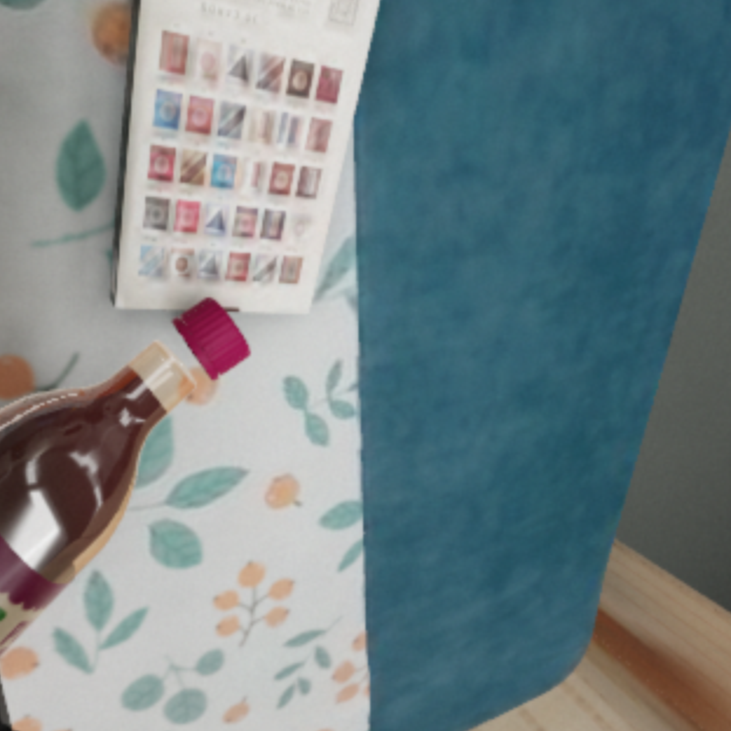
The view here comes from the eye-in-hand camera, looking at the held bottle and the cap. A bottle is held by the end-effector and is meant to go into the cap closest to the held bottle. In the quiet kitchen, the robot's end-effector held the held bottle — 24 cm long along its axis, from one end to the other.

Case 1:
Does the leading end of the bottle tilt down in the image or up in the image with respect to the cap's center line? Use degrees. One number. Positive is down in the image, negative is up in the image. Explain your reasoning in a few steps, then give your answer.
Leading end at [175, 363]
50 mm back along its center line: [80, 451]
If it were straight, that would be at [75, 435]
The difference has a component of 15.9 px down in the image
At about 2.58 px/mm, that's 15.9 / 2.58 = 6.2 mm
Its rear end leans asin(6.2 / 50) = 7° that way, so its leading end points up in the image
=> -7
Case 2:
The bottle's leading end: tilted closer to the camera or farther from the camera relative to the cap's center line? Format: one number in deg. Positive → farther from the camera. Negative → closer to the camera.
13
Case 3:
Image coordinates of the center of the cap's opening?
[192, 350]
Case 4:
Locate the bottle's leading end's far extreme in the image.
[171, 367]
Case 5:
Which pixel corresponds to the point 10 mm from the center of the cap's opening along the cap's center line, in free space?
[172, 364]
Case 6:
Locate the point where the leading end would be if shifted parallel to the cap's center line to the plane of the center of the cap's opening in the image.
[192, 351]
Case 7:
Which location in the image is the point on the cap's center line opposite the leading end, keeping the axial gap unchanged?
[175, 362]
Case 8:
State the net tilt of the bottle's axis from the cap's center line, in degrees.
14
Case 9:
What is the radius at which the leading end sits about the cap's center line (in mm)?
4.8
